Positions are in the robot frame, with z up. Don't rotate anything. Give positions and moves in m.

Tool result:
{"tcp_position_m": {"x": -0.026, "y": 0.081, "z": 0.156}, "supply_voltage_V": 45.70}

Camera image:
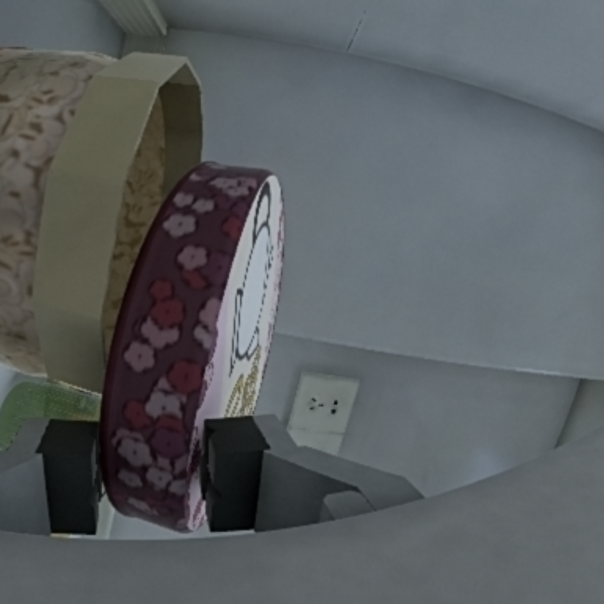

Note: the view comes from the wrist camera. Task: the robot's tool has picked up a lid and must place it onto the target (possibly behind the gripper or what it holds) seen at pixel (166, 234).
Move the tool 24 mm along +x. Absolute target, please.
{"x": -0.002, "y": 0.081, "z": 0.156}

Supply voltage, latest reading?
45.70 V
